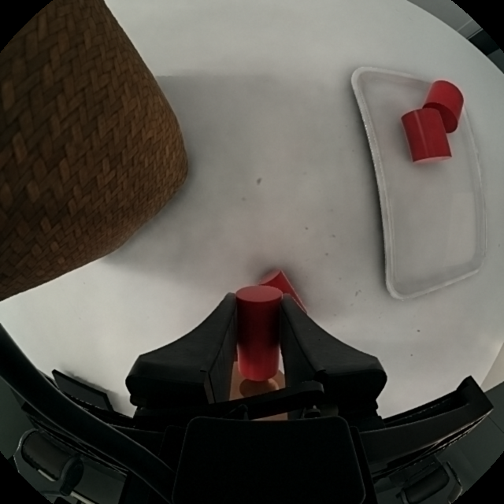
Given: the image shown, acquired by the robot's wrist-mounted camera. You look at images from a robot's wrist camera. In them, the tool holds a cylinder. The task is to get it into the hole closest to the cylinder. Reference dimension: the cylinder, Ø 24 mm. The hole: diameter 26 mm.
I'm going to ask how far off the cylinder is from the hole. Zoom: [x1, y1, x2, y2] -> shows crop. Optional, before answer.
[170, 260, 390, 480]
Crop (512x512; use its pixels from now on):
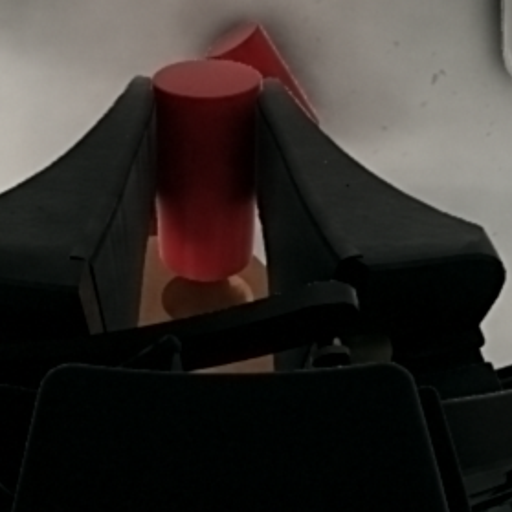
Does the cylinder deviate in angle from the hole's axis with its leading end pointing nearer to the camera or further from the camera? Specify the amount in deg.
1 degree further
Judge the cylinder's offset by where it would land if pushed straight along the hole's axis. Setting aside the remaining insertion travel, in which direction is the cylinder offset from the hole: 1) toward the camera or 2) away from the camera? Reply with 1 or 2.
1
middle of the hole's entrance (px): [207, 297]
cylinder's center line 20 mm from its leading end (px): [206, 188]
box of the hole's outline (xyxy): [161, 268, 252, 329]
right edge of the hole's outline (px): [252, 296]
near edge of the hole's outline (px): [206, 329]
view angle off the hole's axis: 45 degrees
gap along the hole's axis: 22.3 mm
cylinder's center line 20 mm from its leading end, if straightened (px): [207, 187]
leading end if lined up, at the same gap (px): [208, 239]
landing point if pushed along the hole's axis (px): [205, 309]
